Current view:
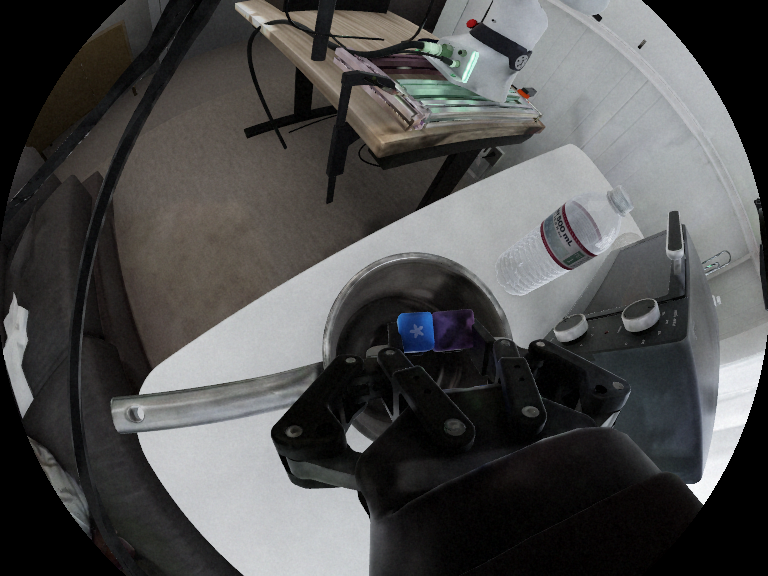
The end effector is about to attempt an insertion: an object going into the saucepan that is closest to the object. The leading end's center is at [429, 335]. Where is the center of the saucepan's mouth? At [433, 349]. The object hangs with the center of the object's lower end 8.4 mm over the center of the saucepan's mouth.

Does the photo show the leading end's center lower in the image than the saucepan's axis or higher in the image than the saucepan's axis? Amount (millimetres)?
Higher, 9.9 mm
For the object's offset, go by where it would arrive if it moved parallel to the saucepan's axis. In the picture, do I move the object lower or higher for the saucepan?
Move it lower in the picture.
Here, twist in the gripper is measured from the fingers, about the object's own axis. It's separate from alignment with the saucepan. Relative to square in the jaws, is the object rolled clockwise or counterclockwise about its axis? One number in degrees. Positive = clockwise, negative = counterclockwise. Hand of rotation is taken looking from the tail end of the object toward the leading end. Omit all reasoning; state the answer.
-1
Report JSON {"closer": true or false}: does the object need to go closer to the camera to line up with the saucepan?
{"closer": false}
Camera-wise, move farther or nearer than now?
Farther
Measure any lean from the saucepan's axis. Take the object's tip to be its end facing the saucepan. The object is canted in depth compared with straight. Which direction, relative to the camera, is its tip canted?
Away from the camera
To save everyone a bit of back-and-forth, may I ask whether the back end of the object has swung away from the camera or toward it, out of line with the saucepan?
Toward
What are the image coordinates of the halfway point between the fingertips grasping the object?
[431, 334]
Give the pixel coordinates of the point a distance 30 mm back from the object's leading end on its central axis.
[438, 329]
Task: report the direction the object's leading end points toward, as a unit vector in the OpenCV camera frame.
[0.00, 0.30, 0.95]
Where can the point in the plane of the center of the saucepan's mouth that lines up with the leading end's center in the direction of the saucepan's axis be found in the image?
[424, 337]
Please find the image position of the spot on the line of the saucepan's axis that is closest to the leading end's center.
[438, 347]
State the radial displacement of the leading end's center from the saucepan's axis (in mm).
10.4 mm
